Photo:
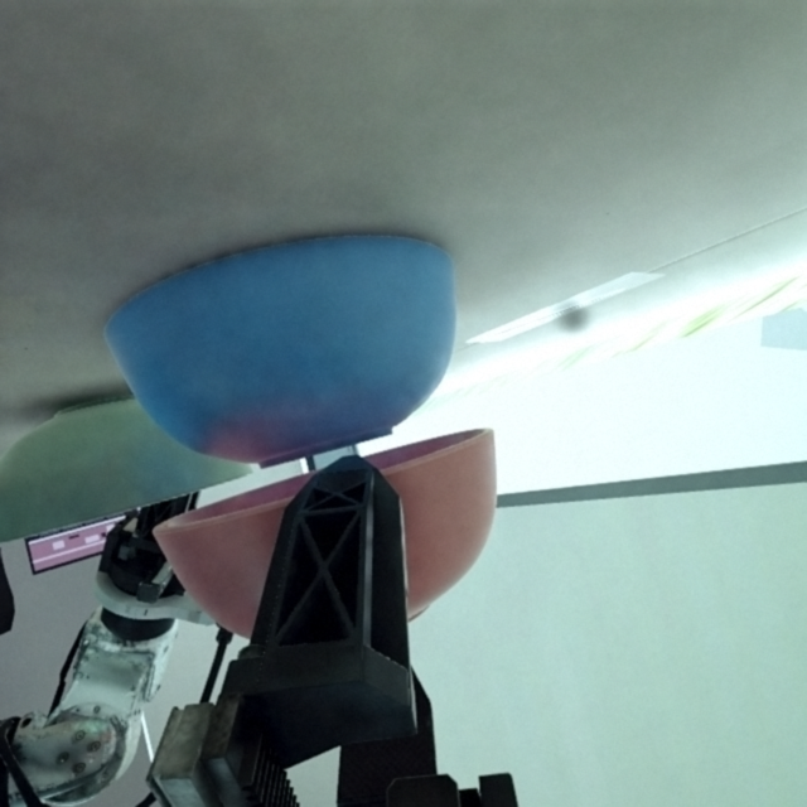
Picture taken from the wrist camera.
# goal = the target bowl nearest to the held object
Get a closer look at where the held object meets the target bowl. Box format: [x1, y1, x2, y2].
[80, 200, 530, 650]
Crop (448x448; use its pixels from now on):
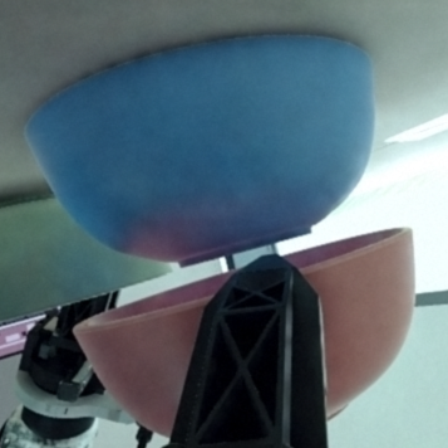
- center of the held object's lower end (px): (251, 270)
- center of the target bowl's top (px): (247, 250)
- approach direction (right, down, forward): [-0.26, -0.96, 0.06]
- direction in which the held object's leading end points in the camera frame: [-0.27, -0.96, 0.04]
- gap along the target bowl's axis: 8 mm
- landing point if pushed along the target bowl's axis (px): (245, 251)
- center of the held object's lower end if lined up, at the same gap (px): (252, 270)

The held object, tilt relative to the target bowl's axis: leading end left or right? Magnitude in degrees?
1 degree left

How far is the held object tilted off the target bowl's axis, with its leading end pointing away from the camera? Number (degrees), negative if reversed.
-1
